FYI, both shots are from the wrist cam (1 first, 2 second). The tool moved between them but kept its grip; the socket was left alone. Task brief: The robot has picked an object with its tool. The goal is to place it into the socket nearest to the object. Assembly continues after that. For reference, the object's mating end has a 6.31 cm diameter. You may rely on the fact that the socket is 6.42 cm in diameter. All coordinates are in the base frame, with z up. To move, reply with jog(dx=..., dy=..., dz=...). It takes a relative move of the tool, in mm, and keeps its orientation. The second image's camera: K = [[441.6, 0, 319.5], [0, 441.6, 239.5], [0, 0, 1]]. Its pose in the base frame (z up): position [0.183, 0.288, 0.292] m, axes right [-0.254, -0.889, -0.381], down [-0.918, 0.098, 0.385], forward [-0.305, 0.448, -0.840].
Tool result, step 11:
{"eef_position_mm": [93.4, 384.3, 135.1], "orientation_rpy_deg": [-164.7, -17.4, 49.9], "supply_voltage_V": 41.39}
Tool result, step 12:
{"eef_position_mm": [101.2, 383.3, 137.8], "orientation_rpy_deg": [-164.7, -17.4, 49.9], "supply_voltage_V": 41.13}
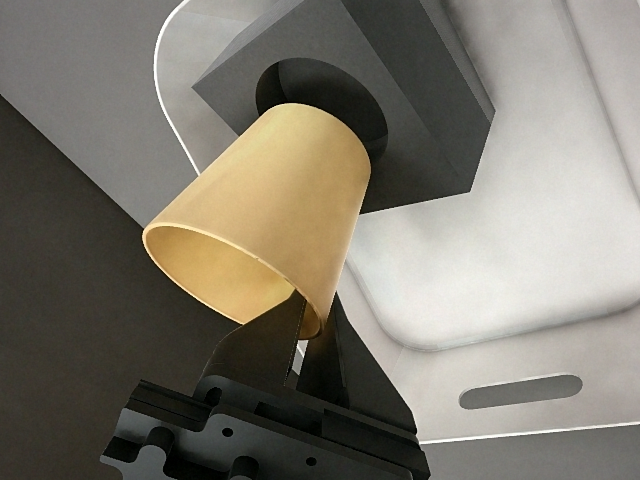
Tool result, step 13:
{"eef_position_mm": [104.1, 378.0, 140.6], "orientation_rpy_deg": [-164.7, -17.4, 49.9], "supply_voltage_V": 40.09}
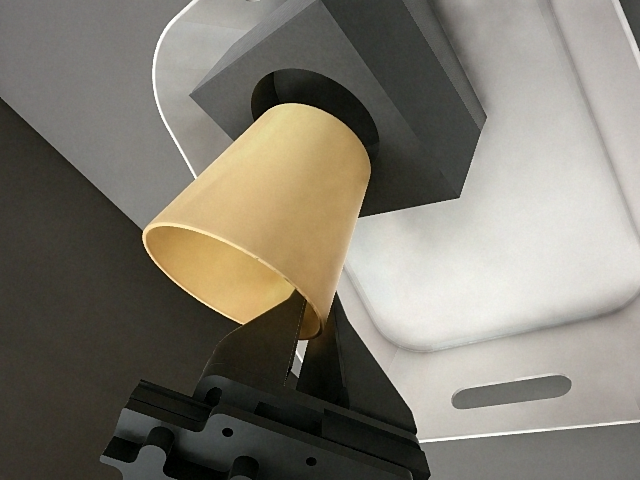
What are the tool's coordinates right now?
[104.1, 378.0, 140.6]

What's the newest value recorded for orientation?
[-164.7, -17.4, 49.9]
